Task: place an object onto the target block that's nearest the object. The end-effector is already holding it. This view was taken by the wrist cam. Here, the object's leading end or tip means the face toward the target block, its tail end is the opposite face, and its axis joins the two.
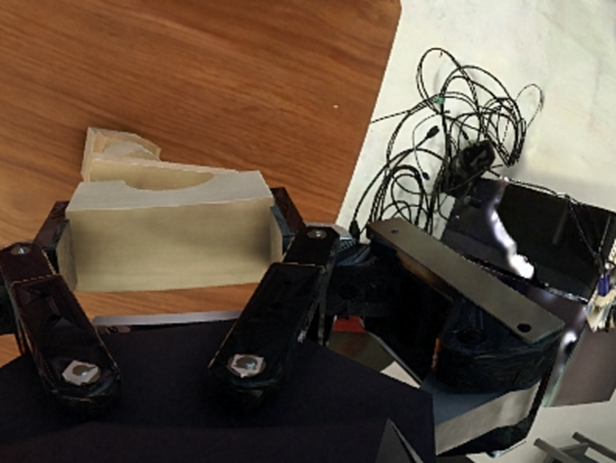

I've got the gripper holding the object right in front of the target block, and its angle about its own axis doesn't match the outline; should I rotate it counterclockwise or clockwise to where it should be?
Rotate it 14.4° clockwise.

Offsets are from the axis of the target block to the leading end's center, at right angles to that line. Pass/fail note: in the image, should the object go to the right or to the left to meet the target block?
To the right

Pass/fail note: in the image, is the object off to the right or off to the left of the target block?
Off to the left

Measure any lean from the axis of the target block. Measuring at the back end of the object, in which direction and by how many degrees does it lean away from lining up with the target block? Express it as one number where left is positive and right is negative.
+15.3°

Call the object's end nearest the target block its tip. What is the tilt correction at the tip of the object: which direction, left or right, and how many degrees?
Left, 15.3°

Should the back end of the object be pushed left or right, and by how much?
Right, 15.3°

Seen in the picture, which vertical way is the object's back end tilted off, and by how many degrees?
Down, 4.8°

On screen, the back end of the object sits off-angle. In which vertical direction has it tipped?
Down
